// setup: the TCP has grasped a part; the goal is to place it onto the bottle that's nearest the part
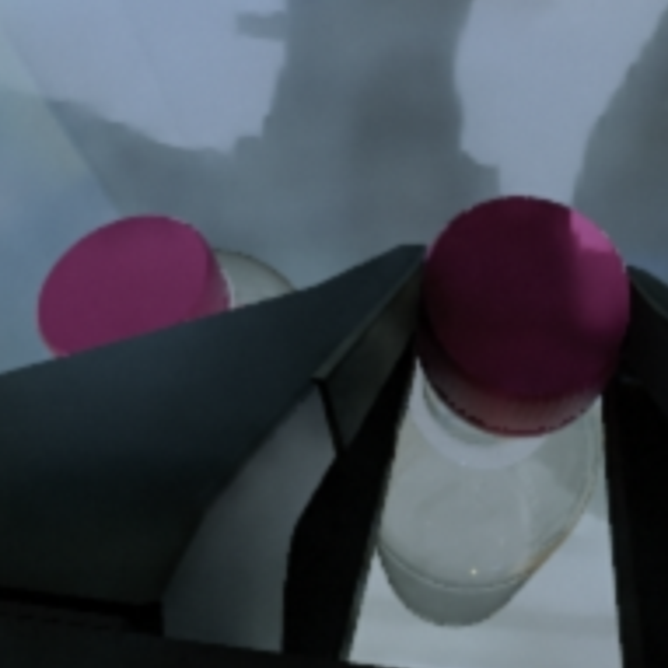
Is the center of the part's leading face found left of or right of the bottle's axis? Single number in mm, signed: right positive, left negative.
3.3
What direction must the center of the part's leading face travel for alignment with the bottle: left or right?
left
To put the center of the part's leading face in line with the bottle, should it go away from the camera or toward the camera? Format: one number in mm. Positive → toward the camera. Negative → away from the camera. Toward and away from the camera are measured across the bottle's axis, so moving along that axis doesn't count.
-4.6
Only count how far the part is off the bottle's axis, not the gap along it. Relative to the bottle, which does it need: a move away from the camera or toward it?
away
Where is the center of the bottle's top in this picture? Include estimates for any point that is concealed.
(488, 361)
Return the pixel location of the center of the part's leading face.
(514, 329)
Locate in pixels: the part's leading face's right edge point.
(612, 354)
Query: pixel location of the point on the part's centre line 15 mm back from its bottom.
(527, 287)
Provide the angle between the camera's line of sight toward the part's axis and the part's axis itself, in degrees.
23°
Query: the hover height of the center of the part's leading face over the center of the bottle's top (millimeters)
28.1 mm
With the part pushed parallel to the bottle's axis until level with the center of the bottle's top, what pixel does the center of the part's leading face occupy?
(500, 390)
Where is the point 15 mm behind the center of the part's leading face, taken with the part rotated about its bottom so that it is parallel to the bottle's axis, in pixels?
(525, 286)
